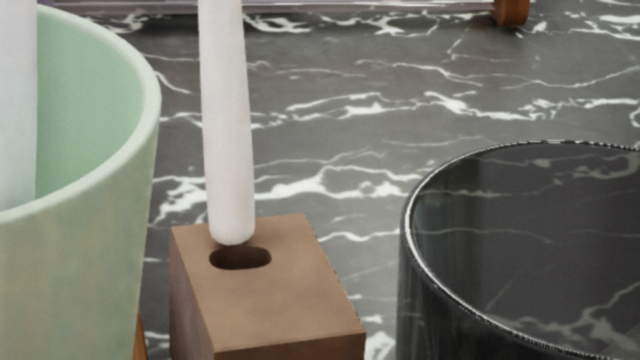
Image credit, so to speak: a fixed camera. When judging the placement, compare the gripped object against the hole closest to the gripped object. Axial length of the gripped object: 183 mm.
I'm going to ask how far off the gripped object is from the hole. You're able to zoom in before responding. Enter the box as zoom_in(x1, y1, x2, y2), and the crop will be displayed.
zoom_in(100, 90, 350, 340)
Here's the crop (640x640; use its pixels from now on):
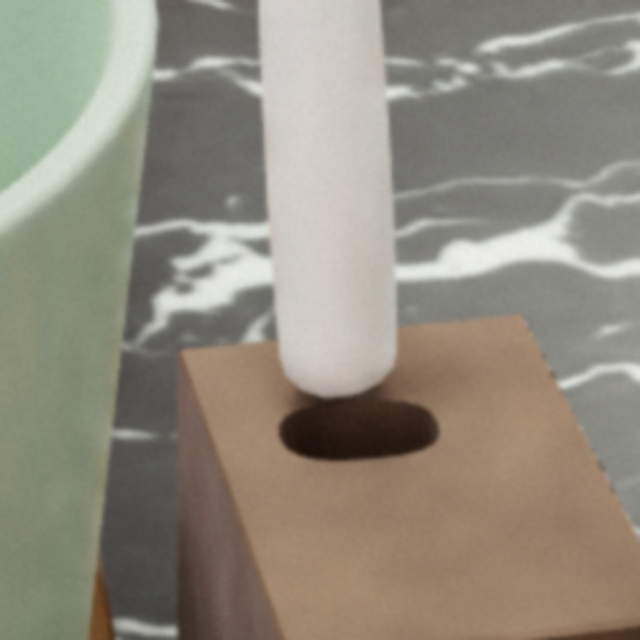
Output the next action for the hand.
Swing the gripped object's upper end 5° right and 11° towards the camera, pivoting on its bottom. Move the gripped object 2.1 mm right and 6.4 mm towards the camera. Then push it straight in.
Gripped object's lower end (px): [341, 395]
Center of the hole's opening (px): [359, 430]
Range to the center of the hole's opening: 37.4 cm
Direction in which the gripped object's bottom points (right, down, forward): [0.03, 0.94, 0.33]
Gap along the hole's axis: 0.3 mm
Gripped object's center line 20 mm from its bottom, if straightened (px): [345, 241]
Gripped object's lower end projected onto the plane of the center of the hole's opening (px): [341, 397]
